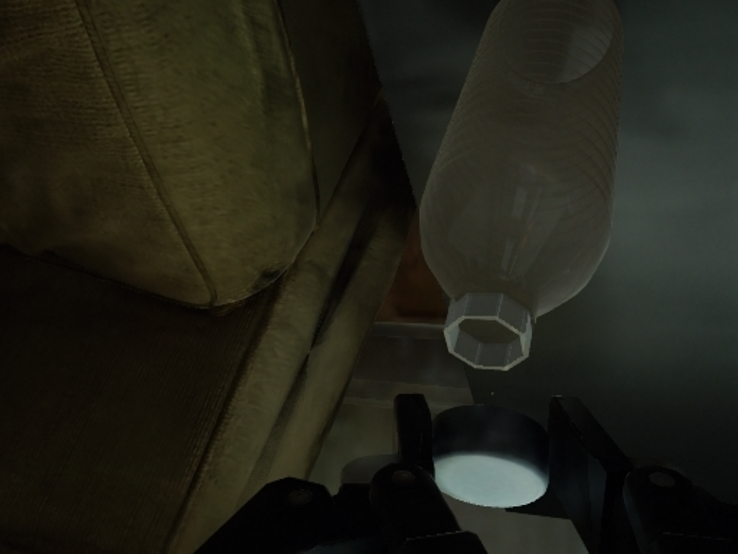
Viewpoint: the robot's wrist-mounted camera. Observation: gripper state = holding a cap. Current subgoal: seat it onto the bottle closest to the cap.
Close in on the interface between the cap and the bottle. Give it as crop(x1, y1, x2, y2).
crop(350, 254, 650, 554)
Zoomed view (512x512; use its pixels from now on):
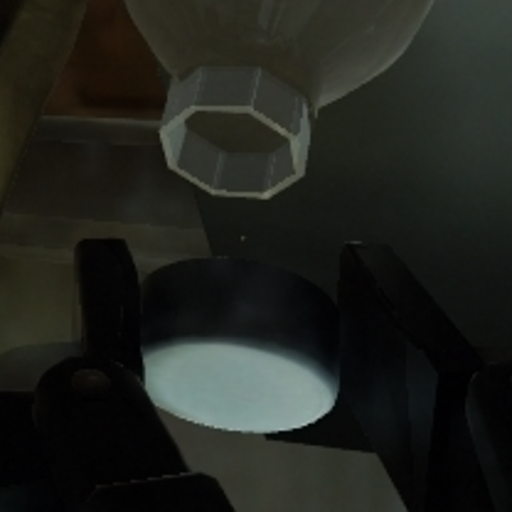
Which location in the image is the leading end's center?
x=236, y=309
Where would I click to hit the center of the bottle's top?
x=230, y=153
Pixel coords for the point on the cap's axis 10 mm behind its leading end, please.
x=230, y=371
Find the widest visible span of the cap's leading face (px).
206
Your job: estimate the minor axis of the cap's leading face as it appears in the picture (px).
99
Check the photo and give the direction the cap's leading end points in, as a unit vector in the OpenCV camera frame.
[0.21, -0.74, 0.64]
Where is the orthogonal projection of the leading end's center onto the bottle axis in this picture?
x=201, y=294
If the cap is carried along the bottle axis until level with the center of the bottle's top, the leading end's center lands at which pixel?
x=262, y=167
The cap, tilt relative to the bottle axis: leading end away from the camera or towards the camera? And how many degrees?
3° towards
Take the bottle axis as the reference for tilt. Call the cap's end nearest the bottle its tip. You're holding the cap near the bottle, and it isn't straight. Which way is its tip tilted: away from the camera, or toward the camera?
toward
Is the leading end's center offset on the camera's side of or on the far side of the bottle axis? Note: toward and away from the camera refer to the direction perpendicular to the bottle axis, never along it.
Far side
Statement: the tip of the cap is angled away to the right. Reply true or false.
false
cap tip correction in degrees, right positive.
4
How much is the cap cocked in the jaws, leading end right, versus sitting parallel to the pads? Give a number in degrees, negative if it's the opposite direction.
12
